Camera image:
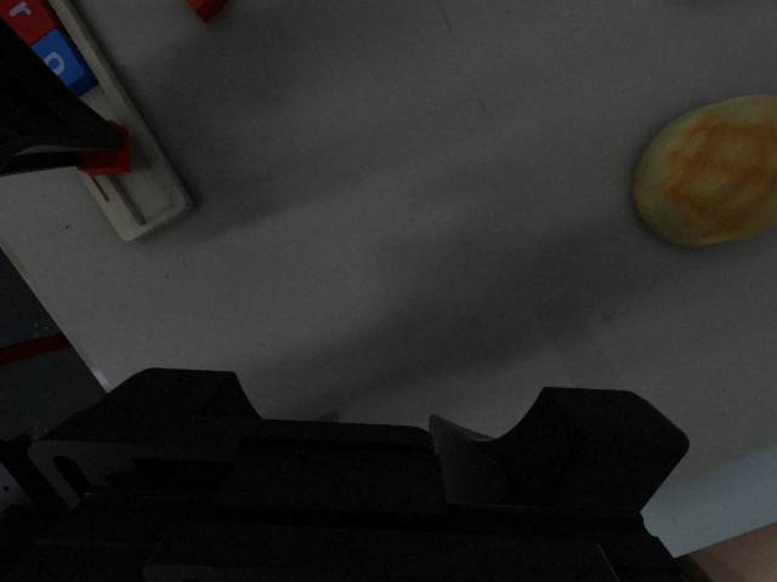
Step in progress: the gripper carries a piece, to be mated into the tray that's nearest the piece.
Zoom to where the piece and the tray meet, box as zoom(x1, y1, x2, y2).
zoom(0, 0, 270, 270)
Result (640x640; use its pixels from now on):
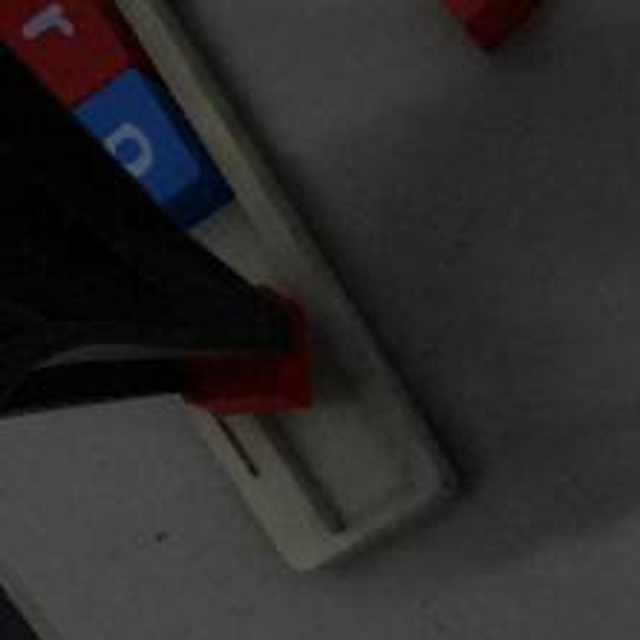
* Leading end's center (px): (261, 360)
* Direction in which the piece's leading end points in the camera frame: [0.07, -0.03, 1.00]
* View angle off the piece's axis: 54 degrees
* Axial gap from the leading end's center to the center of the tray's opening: 3.3 mm
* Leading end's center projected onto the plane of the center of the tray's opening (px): (273, 364)
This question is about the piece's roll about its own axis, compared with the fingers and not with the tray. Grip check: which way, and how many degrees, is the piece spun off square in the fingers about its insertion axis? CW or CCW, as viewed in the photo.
CW 15°
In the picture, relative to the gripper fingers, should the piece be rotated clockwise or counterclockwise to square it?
It should be rotated counterclockwise.
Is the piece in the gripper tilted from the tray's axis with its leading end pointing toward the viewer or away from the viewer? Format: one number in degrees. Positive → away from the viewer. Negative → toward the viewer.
-5
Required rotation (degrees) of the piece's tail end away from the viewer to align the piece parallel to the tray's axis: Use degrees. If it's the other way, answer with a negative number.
-5
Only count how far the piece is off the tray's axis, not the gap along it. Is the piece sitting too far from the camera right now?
Yes
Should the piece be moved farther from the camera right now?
No
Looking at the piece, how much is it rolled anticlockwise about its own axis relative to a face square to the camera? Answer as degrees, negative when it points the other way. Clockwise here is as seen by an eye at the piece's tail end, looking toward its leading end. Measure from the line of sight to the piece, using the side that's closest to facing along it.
+27
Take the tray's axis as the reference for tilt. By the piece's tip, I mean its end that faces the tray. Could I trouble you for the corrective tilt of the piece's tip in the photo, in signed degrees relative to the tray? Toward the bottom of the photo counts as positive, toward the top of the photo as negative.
-6°
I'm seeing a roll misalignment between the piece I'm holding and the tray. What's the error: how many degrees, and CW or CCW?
24° CW
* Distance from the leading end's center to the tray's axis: 2.1 mm
